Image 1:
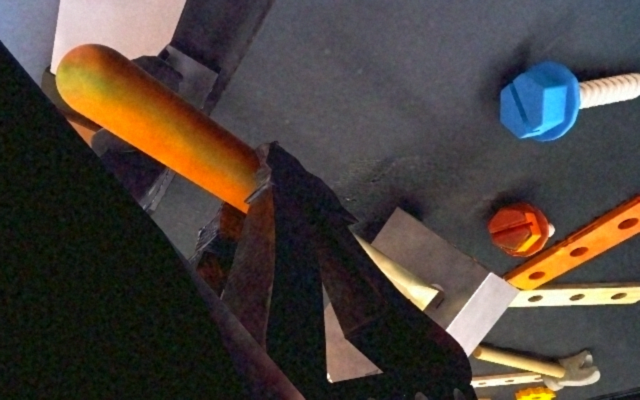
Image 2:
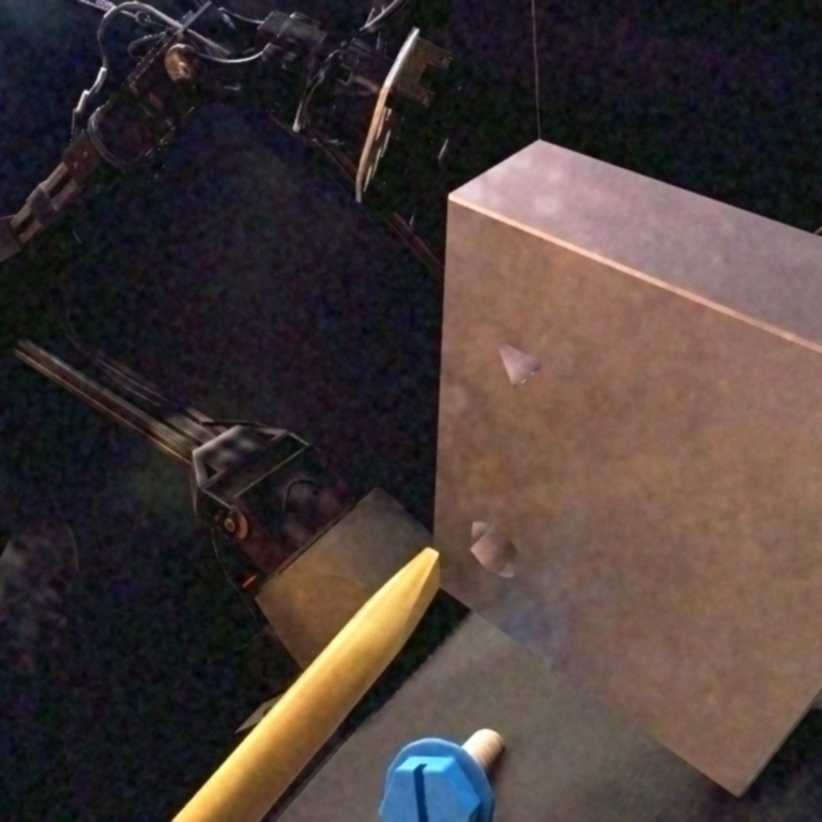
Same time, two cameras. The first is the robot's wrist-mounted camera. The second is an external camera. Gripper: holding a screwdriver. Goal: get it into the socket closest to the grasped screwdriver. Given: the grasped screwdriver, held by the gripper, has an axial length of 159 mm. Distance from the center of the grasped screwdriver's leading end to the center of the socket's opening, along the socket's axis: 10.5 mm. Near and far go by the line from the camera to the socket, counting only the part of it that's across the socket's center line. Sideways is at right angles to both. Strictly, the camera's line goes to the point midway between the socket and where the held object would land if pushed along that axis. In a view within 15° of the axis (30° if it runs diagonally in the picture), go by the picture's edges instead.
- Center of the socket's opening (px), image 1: (431, 298)
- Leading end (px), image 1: (429, 299)
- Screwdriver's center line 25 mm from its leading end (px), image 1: (394, 277)
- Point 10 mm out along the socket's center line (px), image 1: (418, 292)
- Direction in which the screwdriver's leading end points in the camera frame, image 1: [0.74, 0.52, 0.43]
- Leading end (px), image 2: (435, 565)
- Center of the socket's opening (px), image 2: (493, 549)
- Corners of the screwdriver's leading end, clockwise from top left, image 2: (427, 544), (440, 553), (442, 584), (429, 576)
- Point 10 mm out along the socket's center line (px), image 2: (464, 580)
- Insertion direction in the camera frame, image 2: [0.64, -0.53, 0.56]
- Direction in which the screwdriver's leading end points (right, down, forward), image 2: [0.61, -0.60, 0.51]
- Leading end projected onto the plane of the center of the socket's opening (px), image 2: (465, 535)
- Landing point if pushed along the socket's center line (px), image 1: (442, 306)
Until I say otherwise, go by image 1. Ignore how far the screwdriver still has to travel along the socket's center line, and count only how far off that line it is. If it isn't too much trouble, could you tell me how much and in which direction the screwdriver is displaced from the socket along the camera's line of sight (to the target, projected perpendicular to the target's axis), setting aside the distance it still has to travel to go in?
8 mm toward the camera
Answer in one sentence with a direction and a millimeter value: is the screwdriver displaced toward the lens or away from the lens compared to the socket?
It is displaced 8 mm toward the lens.
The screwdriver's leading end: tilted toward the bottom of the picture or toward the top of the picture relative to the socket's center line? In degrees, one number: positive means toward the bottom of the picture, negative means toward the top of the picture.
5
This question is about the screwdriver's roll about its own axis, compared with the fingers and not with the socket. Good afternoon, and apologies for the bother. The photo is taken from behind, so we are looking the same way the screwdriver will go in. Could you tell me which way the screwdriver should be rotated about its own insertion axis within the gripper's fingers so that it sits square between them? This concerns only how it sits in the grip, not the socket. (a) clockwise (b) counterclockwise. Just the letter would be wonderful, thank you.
a
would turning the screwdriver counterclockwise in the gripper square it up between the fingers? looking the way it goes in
no
